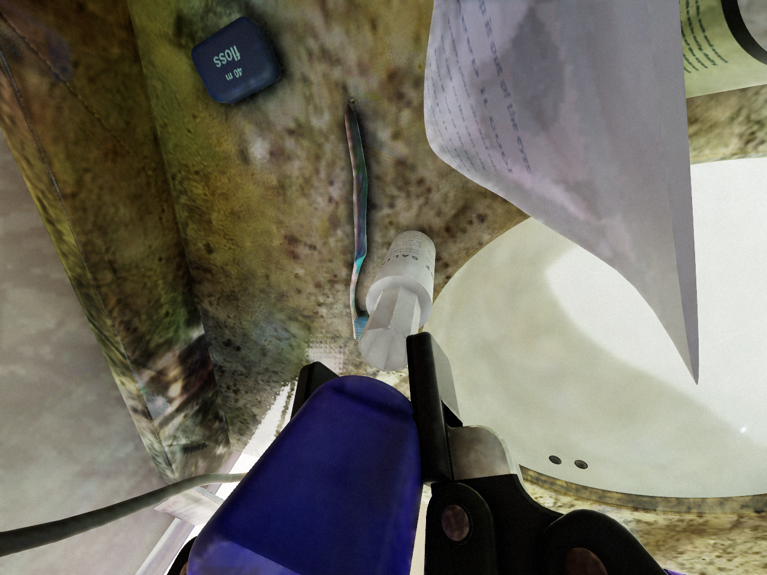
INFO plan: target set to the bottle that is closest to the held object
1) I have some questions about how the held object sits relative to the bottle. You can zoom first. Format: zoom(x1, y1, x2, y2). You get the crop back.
zoom(160, 115, 620, 575)
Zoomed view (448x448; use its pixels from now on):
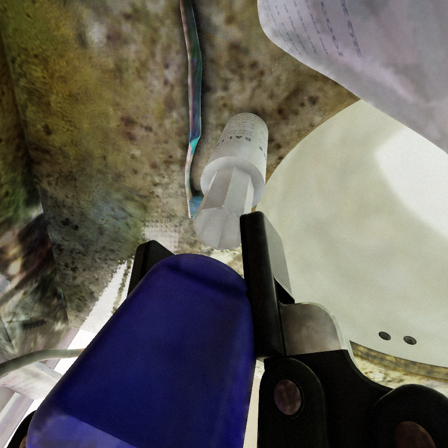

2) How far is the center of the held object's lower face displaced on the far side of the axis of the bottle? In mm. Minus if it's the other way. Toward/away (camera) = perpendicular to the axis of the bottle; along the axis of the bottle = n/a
-7

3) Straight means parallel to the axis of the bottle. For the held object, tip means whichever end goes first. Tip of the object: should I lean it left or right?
Left.

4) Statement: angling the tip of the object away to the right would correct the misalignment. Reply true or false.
false

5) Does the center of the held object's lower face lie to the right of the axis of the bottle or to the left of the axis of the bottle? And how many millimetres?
0 mm

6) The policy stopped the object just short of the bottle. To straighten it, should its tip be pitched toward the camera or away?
Its tip should be pitched toward the camera.

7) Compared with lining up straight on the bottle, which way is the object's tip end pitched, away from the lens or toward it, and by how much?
Away from the lens, 13.4°

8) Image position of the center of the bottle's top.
(219, 229)

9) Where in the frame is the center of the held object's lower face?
(197, 310)

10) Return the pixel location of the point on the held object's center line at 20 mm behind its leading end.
(167, 378)

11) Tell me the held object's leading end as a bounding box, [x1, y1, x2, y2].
[140, 253, 261, 365]

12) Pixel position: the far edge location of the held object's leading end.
(182, 358)

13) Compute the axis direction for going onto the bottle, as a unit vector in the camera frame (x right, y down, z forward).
[0.18, -0.45, 0.87]

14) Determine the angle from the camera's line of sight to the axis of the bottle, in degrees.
40.8

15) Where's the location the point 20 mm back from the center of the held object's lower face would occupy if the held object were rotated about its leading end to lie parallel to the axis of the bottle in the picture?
(174, 395)

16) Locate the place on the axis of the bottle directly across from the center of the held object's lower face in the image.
(193, 324)

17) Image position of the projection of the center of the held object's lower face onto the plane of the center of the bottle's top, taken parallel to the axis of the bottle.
(223, 217)
